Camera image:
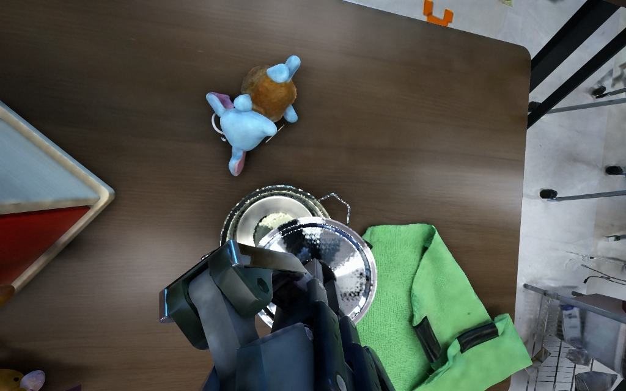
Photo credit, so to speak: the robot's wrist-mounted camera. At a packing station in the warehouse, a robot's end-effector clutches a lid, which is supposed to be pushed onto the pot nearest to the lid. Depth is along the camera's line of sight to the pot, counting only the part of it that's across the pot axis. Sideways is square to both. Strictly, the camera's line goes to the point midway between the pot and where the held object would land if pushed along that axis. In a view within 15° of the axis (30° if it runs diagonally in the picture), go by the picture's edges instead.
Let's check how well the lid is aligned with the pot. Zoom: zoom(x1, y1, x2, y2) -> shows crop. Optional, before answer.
zoom(150, 81, 460, 391)
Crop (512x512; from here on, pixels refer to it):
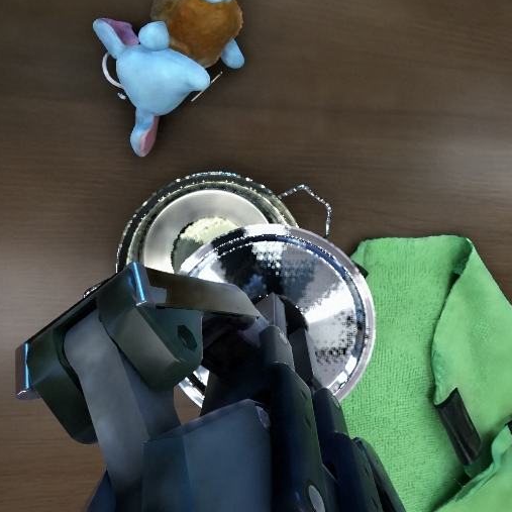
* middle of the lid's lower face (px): (268, 327)
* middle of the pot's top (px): (215, 266)
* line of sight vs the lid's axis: 27°
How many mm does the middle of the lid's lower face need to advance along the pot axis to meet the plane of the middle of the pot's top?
Can't tell exactly from nearly end-on: probably 27 to 49 mm. A side view would help.
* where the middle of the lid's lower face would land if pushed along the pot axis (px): (255, 305)
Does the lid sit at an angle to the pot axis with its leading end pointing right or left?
right
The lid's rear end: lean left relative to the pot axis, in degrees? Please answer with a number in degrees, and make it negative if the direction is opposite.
13
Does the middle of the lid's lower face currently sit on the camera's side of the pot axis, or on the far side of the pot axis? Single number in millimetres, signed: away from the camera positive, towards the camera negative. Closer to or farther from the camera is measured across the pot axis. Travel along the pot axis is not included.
29.9
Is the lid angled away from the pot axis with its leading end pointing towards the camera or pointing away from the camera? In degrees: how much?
0°
